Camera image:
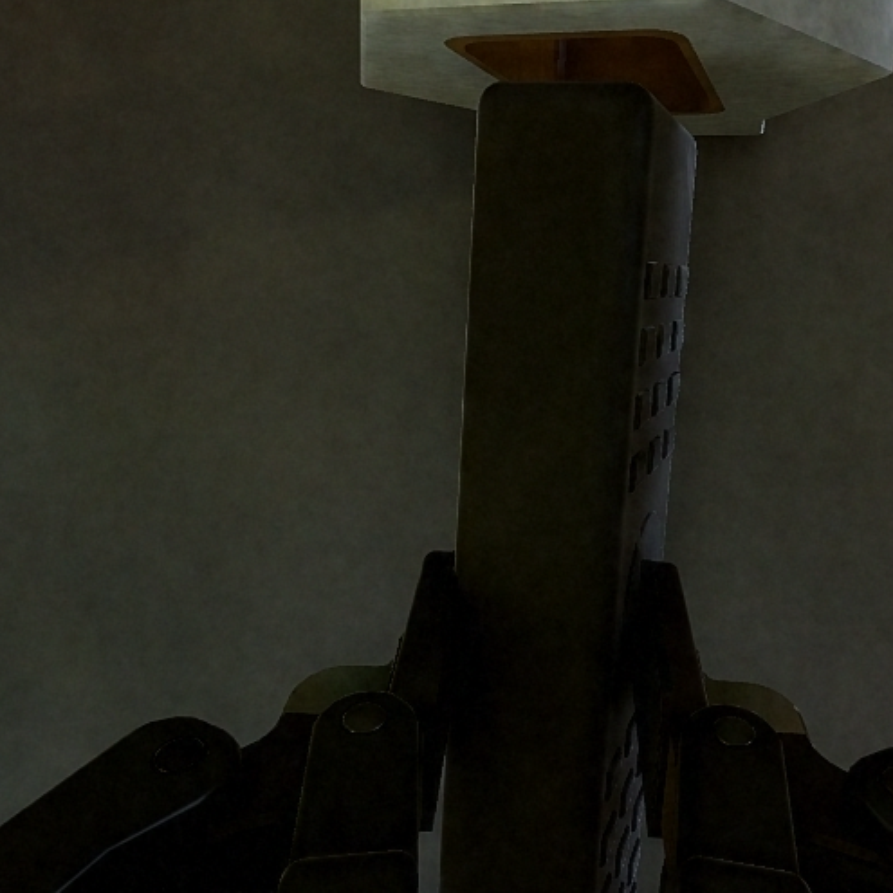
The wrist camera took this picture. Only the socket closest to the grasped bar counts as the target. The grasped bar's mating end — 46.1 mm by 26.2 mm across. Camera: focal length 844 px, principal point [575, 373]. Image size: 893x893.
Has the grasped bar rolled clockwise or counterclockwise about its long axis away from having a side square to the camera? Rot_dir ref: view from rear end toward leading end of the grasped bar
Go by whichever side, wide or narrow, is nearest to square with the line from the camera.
Counterclockwise
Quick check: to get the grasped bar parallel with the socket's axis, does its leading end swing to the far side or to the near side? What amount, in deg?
0.6 degrees to the far side
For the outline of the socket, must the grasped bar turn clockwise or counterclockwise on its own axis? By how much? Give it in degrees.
1.1 degrees clockwise
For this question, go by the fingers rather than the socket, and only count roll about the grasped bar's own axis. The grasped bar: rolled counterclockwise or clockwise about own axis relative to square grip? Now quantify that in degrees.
18.8 degrees counterclockwise
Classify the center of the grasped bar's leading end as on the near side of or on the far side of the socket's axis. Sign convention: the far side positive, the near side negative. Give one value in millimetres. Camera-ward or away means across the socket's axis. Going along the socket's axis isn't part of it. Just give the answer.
0
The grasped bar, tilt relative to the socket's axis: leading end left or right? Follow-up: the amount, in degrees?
1.5 degrees right
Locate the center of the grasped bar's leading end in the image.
[601, 107]
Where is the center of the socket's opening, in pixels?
[603, 82]
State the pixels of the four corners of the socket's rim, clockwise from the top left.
[452, 42], [672, 34], [716, 111], [558, 113]
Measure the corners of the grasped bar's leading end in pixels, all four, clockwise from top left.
[478, 75], [645, 76], [696, 131], [570, 129]
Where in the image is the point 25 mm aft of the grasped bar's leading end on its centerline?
[590, 261]
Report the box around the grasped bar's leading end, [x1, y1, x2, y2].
[478, 75, 696, 131]
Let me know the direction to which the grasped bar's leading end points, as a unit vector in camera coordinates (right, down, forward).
[0.07, -0.99, -0.13]
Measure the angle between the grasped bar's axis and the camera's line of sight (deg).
79.8
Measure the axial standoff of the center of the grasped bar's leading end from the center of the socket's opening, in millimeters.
4
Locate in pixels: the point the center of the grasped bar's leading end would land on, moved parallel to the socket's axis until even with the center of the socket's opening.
[602, 81]
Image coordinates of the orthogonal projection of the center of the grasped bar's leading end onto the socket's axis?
[602, 107]
